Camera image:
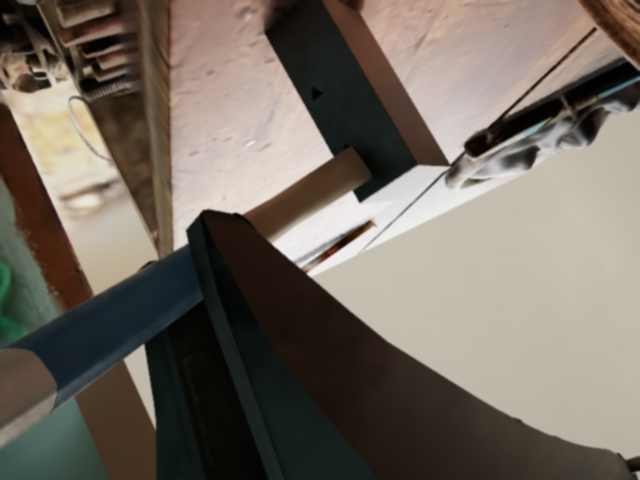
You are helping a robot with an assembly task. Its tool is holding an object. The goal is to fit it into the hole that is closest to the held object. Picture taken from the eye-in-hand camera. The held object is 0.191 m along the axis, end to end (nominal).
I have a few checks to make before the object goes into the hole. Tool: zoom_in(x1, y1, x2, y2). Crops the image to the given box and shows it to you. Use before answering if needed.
zoom_in(270, 110, 390, 230)
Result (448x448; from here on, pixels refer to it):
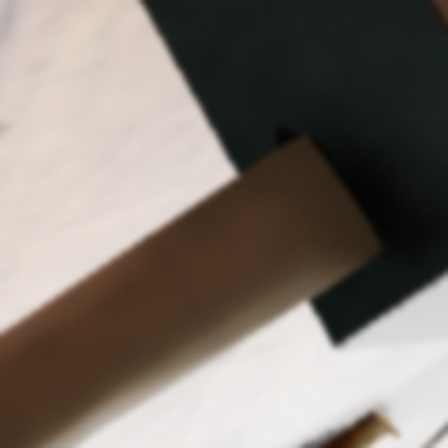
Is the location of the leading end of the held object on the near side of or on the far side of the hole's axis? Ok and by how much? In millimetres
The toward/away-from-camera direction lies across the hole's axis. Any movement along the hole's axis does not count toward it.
4.2 mm to the near side
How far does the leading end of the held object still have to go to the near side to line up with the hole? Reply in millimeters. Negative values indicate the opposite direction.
-4.2
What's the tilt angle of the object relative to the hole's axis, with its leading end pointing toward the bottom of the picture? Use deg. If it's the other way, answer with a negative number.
-11
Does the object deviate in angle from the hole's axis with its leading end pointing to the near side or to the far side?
far side
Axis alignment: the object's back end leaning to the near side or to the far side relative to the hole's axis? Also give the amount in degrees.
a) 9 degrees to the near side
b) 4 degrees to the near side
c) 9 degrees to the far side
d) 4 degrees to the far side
a
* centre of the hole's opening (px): (311, 186)
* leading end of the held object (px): (344, 191)
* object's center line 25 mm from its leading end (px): (262, 245)
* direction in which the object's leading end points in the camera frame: [0.34, -0.30, 0.89]
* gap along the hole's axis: 1.8 mm
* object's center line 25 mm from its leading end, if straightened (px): (220, 185)
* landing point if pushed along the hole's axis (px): (351, 191)
